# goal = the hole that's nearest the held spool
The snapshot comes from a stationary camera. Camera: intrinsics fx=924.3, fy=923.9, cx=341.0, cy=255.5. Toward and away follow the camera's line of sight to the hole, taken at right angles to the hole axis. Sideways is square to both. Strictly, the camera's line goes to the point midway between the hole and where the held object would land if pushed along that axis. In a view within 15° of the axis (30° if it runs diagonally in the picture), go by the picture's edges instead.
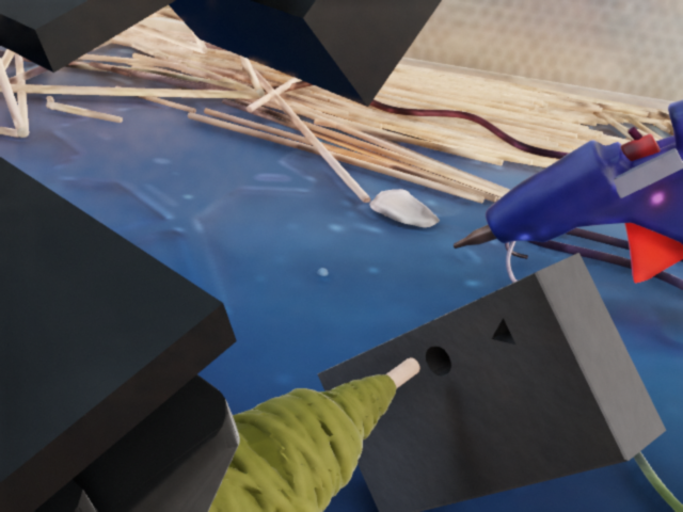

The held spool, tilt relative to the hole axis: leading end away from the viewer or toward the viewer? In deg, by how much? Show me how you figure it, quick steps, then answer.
If it were straight, the held spool would be seen about 45° from end-on
It's seen about 54° from end-on
Its back end leans 54 - 45 = 9° away from the viewer, so its leading end points toward the viewer
Final answer: 9 degrees toward

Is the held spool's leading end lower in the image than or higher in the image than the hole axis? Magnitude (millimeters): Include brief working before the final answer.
Leading end at (414, 364), hole at (438, 360)
Gap along the axis ≈ 10.6 mm
Pushed straight in, it lands at (440, 351)
Its miss has a component of 7.4 px toward the top of the picture
Scale that way ≈ 3.89 px/mm
Offset = 7.4 / 3.89 = 1.9 mm
Final answer: 1.9 mm higher

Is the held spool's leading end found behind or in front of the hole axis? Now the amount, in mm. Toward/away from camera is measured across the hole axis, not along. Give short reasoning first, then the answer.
Leading end at (414, 364), hole at (438, 360)
Gap along the axis ≈ 10.6 mm
Pushed straight in, it lands at (440, 351)
Its miss has a component of 6.4 px toward the viewer
Scale that way ≈ 2.79 px/mm
Offset = 6.4 / 2.79 = 2.3 mm
Final answer: 2.3 mm in front

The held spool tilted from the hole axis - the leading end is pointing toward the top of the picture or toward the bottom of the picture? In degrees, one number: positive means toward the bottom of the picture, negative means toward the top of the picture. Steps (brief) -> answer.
Leading end at (414, 364)
50 mm back along its center line: (265, 473)
If it were straight, that would be at (265, 437)
The difference has a component of 32.5 px toward the bottom of the picture
At about 4.67 px/mm, that's 32.5 / 4.67 = 7.0 mm
Its back end leans asin(7.0 / 50) = 8° that way, so its leading end points toward the top of the picture
Final answer: -8

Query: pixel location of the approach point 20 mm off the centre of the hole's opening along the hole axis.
(387, 386)

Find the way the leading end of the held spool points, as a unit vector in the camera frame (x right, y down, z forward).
[0.70, -0.41, 0.59]

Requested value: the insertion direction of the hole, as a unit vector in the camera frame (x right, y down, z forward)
[0.69, -0.23, 0.68]

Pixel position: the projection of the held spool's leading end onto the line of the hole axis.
(412, 374)
